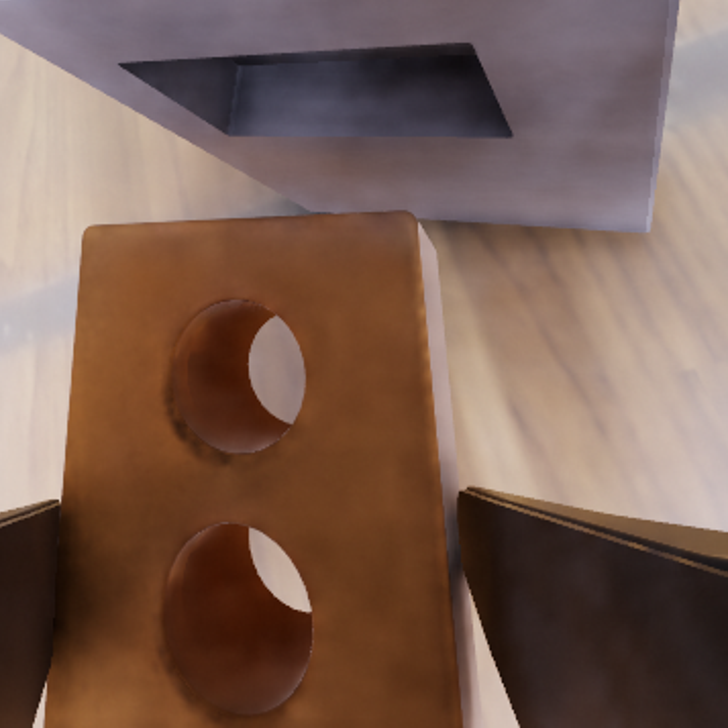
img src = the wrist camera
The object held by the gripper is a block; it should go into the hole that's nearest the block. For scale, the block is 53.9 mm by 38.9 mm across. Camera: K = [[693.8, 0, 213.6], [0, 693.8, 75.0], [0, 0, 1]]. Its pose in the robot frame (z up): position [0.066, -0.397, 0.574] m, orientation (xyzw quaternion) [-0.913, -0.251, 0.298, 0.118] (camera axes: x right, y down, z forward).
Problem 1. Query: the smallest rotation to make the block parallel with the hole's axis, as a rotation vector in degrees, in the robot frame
[-3, -1, -7]

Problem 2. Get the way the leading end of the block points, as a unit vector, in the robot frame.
[-0.57, 0.82, 0.05]

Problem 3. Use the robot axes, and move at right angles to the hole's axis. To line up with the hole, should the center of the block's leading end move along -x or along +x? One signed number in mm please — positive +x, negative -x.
+10.7

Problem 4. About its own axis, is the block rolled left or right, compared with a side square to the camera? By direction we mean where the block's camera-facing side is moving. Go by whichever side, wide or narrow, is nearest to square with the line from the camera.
Left

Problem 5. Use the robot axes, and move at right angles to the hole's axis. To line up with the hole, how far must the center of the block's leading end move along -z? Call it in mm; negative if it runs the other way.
-12.9

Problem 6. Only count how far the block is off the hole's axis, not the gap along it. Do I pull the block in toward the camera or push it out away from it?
Pull it in toward the camera, 16.7 mm.

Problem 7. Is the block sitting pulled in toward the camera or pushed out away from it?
Pushed out away from the camera, 16.7 mm.

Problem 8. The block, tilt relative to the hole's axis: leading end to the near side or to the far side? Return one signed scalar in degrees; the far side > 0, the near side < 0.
0

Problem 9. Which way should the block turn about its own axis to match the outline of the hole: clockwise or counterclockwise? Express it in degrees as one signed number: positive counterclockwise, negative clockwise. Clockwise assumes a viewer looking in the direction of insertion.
+8

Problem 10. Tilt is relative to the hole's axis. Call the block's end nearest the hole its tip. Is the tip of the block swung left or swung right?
It's swung left.
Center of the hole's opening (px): (318, 101)
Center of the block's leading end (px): (269, 234)
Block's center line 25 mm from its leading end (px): (272, 388)
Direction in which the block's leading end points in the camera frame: [0.01, -0.94, 0.35]
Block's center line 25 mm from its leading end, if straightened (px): (250, 386)
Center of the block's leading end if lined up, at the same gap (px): (304, 224)
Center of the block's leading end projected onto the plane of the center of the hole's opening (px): (283, 125)
